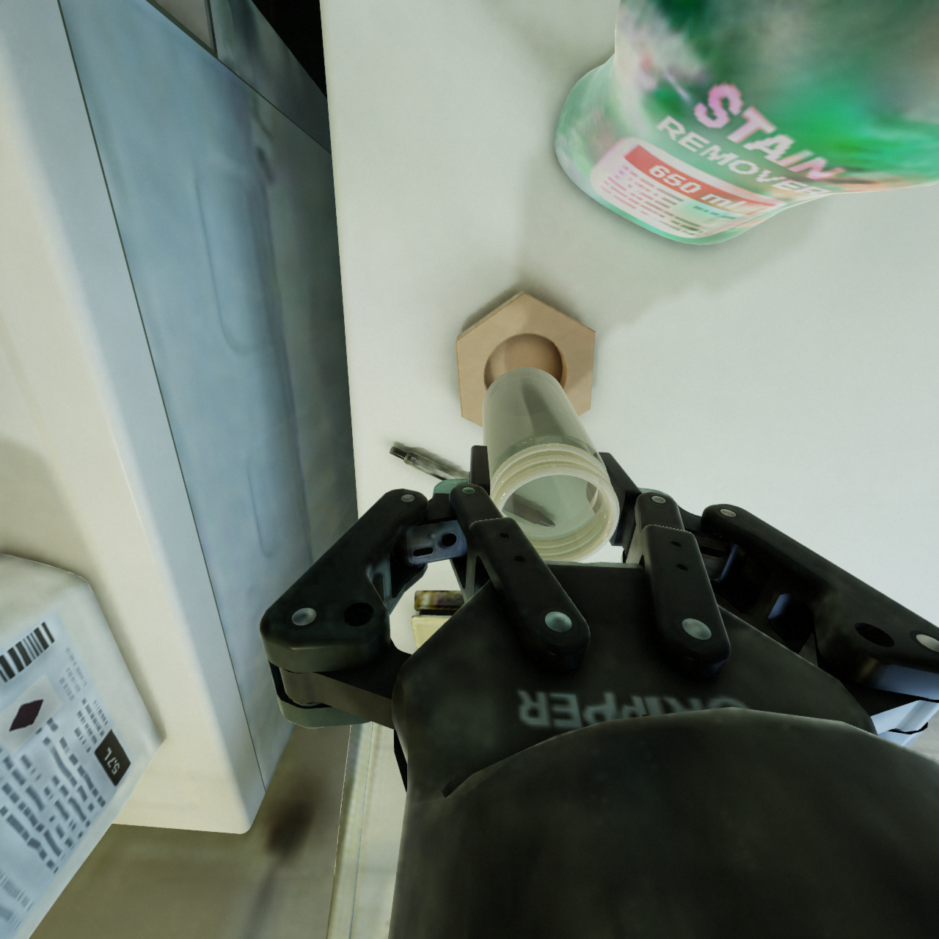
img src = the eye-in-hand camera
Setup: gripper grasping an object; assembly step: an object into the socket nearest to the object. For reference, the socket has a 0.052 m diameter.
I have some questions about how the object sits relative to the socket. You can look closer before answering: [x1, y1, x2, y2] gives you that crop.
[410, 300, 730, 620]
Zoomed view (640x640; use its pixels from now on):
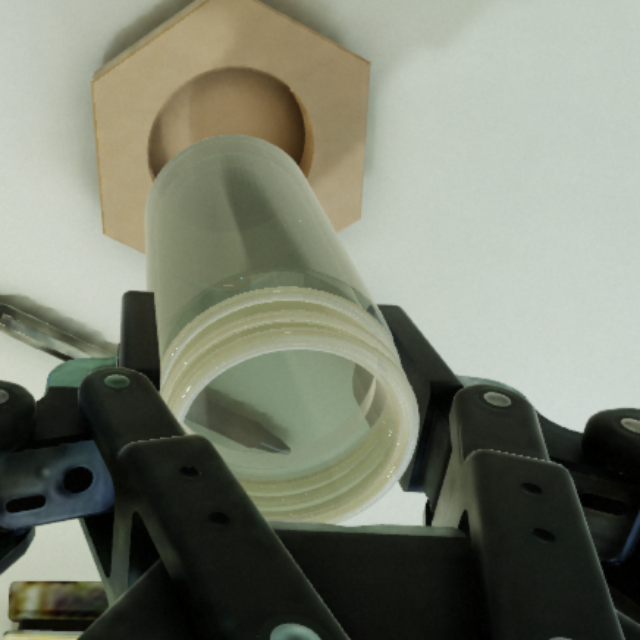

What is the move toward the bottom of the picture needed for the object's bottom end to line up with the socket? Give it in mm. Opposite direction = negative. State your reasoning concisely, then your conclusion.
Leading end at x=226, y=213, socket at x=230, y=153
Gap along the axis ≈ 29.3 mm
Pushed straight in, it lands at x=218, y=186
Its miss has a component of 34.0 px toward the bottom of the picture
Scale that way ≈ 3.14 px/mm
Offset = 34.0 / 3.14 = 10.8 mm
Answer: -10.8

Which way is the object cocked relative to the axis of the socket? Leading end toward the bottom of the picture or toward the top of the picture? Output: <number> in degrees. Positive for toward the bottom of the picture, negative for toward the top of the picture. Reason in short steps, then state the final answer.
Leading end at x=226, y=213
50 mm back along its center line: x=248, y=292
If it were straight, that would be at x=246, y=275
The difference has a component of 16.7 px toward the bottom of the picture
At about 4.05 px/mm, that's 16.7 / 4.05 = 4.1 mm
Its tail end leans asin(4.1 / 50) = 5° that way, so its leading end points toward the top of the picture
Answer: -5

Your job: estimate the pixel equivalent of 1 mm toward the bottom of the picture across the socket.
3.2

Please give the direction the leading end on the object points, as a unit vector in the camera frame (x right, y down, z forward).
[0.02, -0.50, 0.86]

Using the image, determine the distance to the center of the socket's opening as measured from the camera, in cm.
25.7 cm

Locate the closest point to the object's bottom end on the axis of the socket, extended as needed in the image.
x=240, y=175
